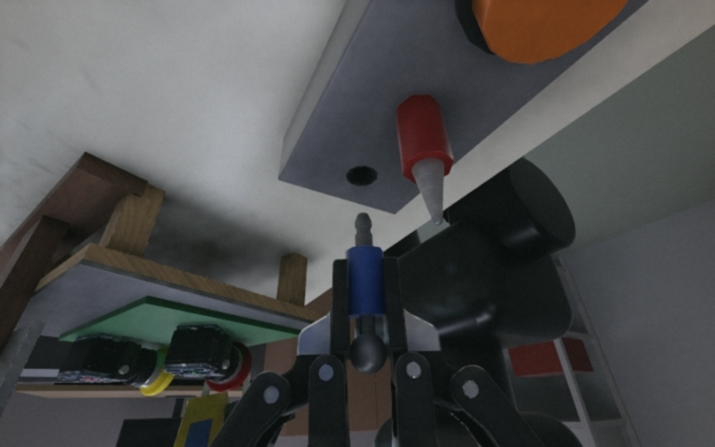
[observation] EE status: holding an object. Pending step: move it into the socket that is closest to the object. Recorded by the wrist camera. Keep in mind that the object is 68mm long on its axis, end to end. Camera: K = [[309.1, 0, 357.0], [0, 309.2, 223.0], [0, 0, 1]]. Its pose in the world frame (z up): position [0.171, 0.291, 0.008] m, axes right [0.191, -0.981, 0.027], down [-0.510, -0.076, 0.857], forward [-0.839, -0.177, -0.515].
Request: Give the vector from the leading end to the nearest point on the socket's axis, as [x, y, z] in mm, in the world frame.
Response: [5.8, 1.0, 0.0]
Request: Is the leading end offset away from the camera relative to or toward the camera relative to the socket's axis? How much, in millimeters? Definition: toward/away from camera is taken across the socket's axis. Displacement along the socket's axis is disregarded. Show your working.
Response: Leading end at (362, 214), socket at (361, 176)
Gap along the axis ≈ 18.0 mm
Pushed straight in, it lands at (361, 184)
Its miss has a component of 7.6 px away from the camera
Scale that way ≈ 1.29 px/mm
Offset = 7.6 / 1.29 = 5.9 mm
Answer: Away, 5.9 mm
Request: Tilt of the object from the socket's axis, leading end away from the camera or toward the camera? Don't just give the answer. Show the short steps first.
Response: Leading end at (362, 214)
50 mm back along its center line: (367, 326)
If it were straight, that would be at (367, 323)
The difference has a component of 4.2 px away from the camera
At about 0.59 px/mm, that's 4.2 / 0.59 = 7.1 mm
Its rear end leans asin(7.1 / 50) = 8° that way, so its leading end points toward the camera
Answer: Toward
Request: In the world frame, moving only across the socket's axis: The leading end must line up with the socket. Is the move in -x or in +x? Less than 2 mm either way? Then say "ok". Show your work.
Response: Move right ≈ 0.3 mm, along [0.23, -0.97, 0.00]
Move away from the camera ≈ -5.9 mm, along [-0.97, -0.23, 0.00]
x: 0.3 × 0.23 + -5.9 × -0.97 = 5.8 mm
Answer: +x
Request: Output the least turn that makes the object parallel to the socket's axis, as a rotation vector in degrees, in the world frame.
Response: [-2, 8, 0]
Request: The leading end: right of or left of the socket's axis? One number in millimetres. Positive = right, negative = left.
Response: -0.3
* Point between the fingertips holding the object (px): (364, 266)
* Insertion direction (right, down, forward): [-0.03, -0.86, 0.52]
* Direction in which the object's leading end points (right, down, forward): [-0.03, -0.92, 0.39]
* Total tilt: 8°
